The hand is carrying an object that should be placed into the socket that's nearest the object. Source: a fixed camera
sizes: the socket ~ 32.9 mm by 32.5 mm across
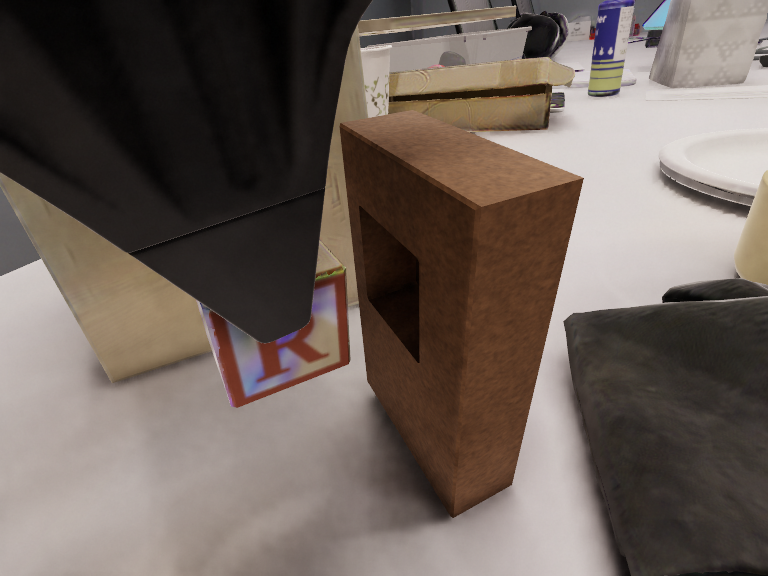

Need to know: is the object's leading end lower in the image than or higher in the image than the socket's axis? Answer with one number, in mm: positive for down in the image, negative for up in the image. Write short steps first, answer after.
Leading end at [325, 288], socket at [388, 282]
Gap along the axis ≈ 16.2 mm
Pushed straight in, it lands at [381, 270]
Its miss has a component of 13.5 px up in the image
Scale that way ≈ 3.71 px/mm
Offset = 13.5 / 3.71 = 3.6 mm
Answer: -3.6
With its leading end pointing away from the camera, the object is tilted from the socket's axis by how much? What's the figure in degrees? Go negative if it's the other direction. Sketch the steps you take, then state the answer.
If it were straight, the object would be seen about 78° from end-on
It's seen about 73° from end-on
Its rear end leans 78 - 73 = 5° toward the camera, so its leading end points away from the camera
Answer: 5
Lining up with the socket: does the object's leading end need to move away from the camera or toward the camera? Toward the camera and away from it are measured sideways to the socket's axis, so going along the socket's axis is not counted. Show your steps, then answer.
Leading end at [325, 288], socket at [388, 282]
Gap along the axis ≈ 16.2 mm
Pushed straight in, it lands at [381, 270]
Its miss has a component of 2.7 px away from the camera
Scale that way ≈ 1.27 px/mm
Offset = 2.7 / 1.27 = 2.1 mm
Answer: toward
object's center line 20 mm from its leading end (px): [248, 311]
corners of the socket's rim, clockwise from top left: [358, 204], [419, 259], [419, 365], [367, 298]
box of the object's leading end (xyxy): [299, 215, 352, 364]
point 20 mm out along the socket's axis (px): [317, 306]
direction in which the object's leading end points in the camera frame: [0.87, -0.27, 0.41]
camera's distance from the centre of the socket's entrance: 11.3 cm
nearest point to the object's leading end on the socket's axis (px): [331, 301]
